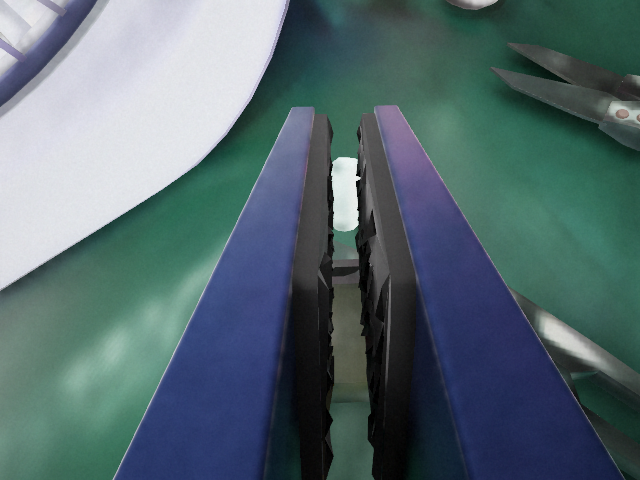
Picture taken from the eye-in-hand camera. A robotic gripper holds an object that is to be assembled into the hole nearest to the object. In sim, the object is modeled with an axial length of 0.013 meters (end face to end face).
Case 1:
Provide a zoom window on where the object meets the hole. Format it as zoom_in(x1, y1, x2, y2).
zoom_in(250, 130, 420, 300)
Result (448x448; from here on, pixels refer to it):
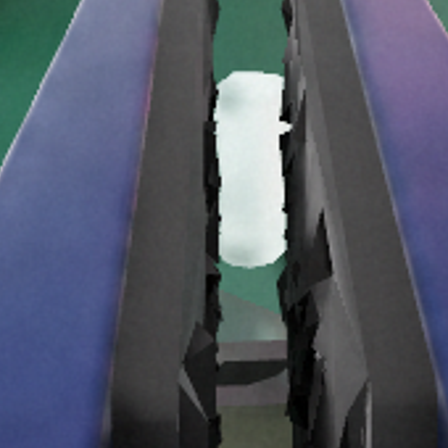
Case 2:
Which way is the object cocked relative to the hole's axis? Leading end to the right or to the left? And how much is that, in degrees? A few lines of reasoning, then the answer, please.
Leading end at [254, 262]
10 mm back along its center line: [254, 121]
If it were straight, that would be at [254, 120]
The difference has a component of 0.2 px to the right
At about 15.76 px/mm, that's 0.2 / 15.76 = 0.0 mm
Its tail end leans asin(0.0 / 10) = 0° that way
Final answer: 0°
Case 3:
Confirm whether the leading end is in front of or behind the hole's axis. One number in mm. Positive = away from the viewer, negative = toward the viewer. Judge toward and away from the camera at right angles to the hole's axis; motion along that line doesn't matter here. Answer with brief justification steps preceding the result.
Leading end at [254, 262], hole at [252, 372]
Gap along the axis ≈ 7.5 mm
Pushed straight in, it lands at [254, 359]
Its miss has a component of 12.9 px away from the viewer
Scale that way ≈ 7.3 px/mm
Offset = 12.9 / 7.3 = 1.8 mm
Final answer: 1.8
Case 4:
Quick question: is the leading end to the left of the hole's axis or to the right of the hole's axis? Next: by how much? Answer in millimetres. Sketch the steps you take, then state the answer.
Leading end at [254, 262], hole at [252, 372]
Gap along the axis ≈ 7.5 mm
Pushed straight in, it lands at [254, 359]
Its miss has a component of 2.7 px to the right
Scale that way ≈ 14.59 px/mm
Offset = 2.7 / 14.59 = 0.2 mm
Final answer: 0.2 mm right
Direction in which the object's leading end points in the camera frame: [0.02, 0.88, 0.47]
